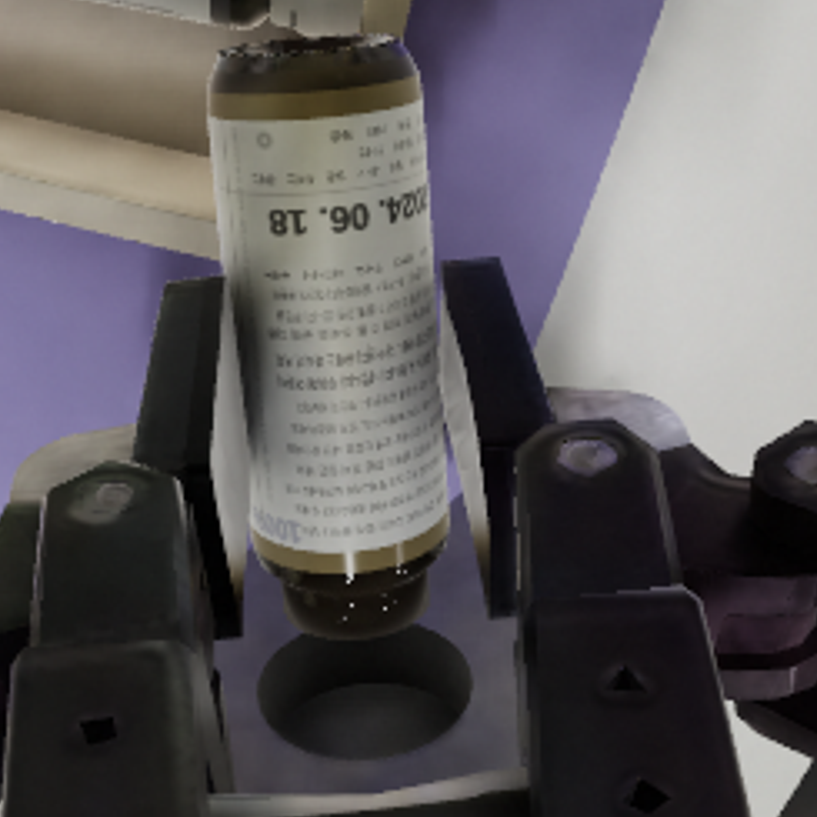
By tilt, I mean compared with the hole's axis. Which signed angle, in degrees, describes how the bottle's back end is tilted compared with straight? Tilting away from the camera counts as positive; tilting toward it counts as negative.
+9.5°

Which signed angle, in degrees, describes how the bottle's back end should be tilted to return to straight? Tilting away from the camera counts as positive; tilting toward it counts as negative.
-9.5°

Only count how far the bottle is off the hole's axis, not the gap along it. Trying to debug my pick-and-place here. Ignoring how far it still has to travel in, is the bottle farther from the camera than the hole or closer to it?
Farther

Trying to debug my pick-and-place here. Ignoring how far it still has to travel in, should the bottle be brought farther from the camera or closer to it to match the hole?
Closer
